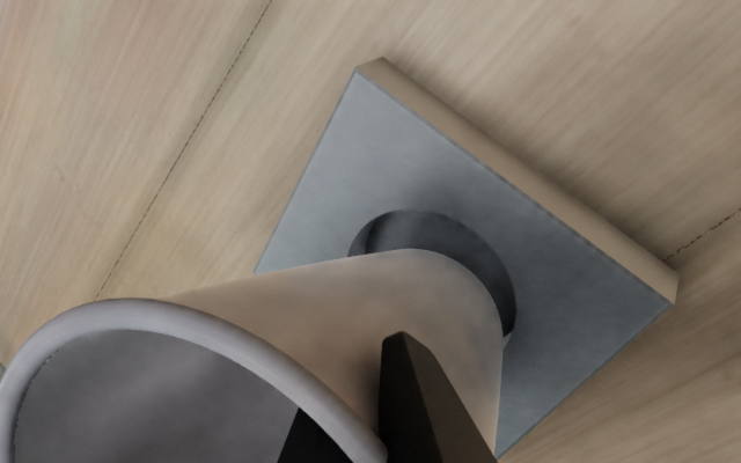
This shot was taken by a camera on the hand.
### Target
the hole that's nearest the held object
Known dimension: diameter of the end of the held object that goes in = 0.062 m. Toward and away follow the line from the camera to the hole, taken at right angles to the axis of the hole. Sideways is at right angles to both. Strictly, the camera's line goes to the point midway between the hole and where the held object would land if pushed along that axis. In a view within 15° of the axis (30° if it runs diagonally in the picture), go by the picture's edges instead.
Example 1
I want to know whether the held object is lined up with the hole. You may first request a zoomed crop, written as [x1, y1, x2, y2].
[270, 73, 660, 463]
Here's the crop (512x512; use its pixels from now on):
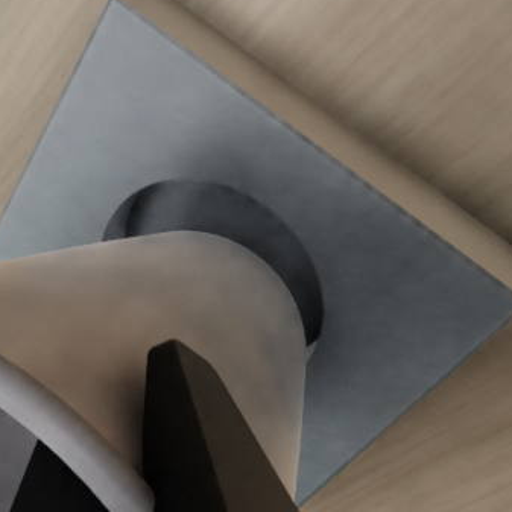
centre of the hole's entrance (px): [204, 290]
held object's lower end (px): [200, 333]
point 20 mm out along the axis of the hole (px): [172, 328]
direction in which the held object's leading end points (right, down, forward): [0.42, -0.25, 0.87]
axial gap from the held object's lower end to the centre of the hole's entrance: 6.8 mm
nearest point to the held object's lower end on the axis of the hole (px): [193, 303]
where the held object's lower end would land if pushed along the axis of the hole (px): [210, 320]
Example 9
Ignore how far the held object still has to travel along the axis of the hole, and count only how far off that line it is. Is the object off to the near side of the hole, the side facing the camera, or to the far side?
far
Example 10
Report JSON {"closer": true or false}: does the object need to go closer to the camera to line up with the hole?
{"closer": true}
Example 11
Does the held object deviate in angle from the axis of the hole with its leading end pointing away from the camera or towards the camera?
away
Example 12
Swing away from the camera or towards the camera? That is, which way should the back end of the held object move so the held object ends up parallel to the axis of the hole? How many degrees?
away, 9 degrees
